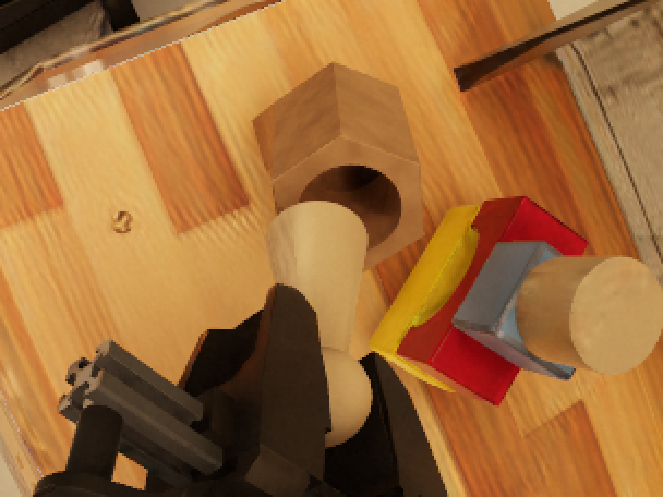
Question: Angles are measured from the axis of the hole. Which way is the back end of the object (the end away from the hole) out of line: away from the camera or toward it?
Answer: Away from the camera

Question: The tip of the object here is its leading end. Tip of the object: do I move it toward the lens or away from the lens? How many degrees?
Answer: Away from the lens, 5°

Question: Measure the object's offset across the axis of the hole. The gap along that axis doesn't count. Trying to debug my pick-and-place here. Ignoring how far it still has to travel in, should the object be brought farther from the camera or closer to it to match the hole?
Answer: Farther

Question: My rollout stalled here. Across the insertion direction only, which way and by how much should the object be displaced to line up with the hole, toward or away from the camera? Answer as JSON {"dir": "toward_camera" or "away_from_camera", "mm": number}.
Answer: {"dir": "away_from_camera", "mm": 2.0}

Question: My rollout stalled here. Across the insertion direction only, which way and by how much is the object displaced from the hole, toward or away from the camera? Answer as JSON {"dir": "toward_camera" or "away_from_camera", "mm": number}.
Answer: {"dir": "toward_camera", "mm": 2.0}

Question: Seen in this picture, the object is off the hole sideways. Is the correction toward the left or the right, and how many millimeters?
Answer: Toward the right, 8.7 mm

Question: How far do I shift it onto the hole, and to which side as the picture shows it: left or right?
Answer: 8.7 mm to the right
